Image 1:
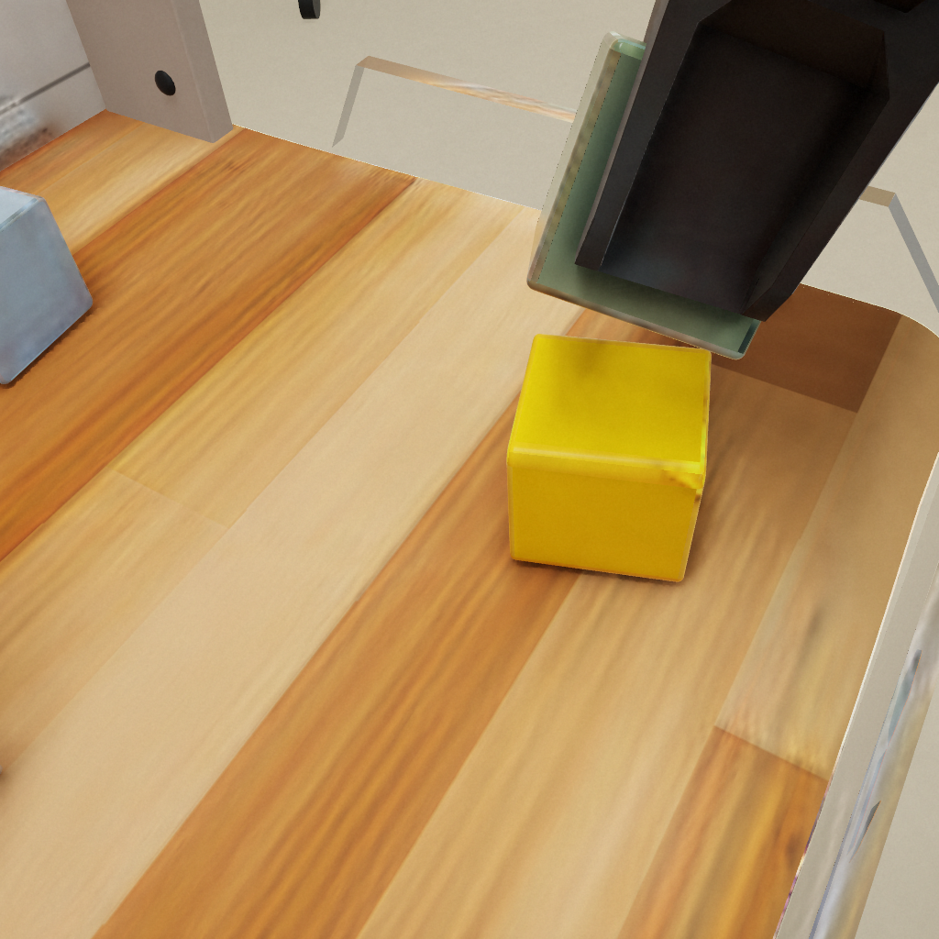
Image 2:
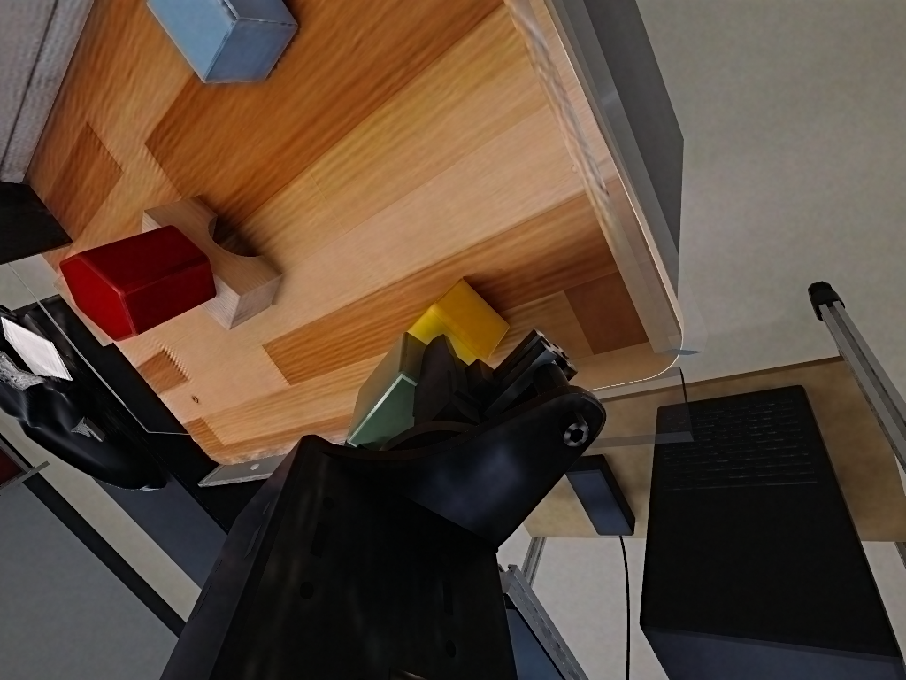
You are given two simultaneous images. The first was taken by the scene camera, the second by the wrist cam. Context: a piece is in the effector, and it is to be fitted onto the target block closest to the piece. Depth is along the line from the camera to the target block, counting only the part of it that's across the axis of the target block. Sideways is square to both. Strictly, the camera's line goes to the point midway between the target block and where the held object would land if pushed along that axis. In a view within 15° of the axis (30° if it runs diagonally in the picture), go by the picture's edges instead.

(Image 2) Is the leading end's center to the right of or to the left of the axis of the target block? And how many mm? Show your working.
Leading end at [415, 381], target block at [438, 352]
Gap along the axis ≈ 19.9 mm
Pushed straight on, it lands at [439, 353]
Its miss has a component of 1.4 px right
Scale that way ≈ 2.54 px/mm
Offset = 1.4 / 2.54 = 0.6 mm
Final answer: right, 0.6 mm
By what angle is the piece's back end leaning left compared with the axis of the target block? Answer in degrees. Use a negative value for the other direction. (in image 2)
-18
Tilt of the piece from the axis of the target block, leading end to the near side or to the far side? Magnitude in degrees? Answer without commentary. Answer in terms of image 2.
far side, 23 degrees
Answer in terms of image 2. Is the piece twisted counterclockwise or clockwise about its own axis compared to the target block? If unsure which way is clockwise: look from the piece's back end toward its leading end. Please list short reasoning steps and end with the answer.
Across its leading end, its midline runs from [380, 360] to [448, 401]
Matched to the target block, that would run from [381, 358] to [446, 403]
So it's rolled about 3° counterclockwise
Final answer: counterclockwise
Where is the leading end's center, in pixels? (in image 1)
[627, 294]
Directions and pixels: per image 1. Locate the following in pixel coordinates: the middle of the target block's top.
[613, 396]
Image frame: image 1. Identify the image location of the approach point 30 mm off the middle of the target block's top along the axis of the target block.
[628, 234]
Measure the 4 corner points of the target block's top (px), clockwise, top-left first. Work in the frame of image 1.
[533, 328], [713, 344], [707, 475], [504, 452]
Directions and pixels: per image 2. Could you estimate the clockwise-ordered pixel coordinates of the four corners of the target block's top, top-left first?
[430, 305], [487, 361], [445, 394], [394, 344]
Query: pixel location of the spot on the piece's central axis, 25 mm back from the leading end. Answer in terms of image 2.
[414, 422]
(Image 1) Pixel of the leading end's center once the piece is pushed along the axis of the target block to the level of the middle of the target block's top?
[617, 395]
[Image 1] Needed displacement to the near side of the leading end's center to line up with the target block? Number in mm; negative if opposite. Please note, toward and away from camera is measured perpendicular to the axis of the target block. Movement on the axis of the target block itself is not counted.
+0.3
